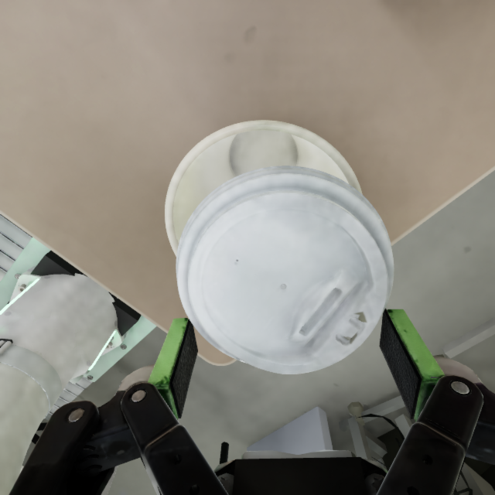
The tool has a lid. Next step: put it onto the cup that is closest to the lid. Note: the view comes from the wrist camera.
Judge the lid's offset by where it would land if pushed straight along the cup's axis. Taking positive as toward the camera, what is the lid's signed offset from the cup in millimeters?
-17.5 mm
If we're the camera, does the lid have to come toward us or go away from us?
toward us
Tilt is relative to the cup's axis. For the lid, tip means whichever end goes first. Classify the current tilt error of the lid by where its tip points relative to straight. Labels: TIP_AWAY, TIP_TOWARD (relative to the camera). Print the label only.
TIP_AWAY
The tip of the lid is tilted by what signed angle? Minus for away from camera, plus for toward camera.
-5°
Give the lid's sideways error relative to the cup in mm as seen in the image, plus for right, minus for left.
+6.8 mm
